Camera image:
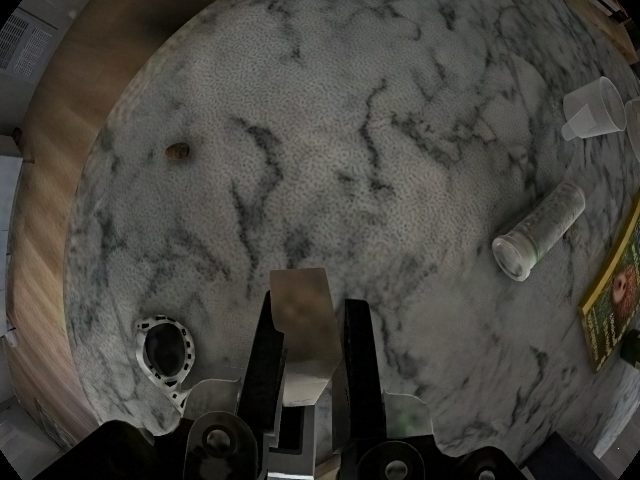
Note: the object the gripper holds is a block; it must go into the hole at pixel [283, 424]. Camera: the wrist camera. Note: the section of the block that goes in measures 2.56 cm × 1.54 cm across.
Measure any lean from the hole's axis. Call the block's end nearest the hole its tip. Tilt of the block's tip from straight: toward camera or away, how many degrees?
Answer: Away, 13°

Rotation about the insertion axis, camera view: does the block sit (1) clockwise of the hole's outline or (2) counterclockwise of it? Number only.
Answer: 2

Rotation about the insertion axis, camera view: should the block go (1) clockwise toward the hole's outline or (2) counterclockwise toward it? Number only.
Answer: 1

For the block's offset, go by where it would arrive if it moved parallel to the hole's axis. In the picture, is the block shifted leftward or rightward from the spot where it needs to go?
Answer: It's shifted rightward.

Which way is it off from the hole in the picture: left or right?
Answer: Right

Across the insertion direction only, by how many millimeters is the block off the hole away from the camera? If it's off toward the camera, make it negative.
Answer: +15.6 mm

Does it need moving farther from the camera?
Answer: No.

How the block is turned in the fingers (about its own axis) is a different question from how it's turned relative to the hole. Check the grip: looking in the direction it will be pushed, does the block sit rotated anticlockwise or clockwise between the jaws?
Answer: It sits rotated anticlockwise between the jaws.

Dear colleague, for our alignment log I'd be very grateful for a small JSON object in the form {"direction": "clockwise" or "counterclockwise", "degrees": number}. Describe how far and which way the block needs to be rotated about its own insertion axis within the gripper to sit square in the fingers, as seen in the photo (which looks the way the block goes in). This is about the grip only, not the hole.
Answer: {"direction": "clockwise", "degrees": 12}
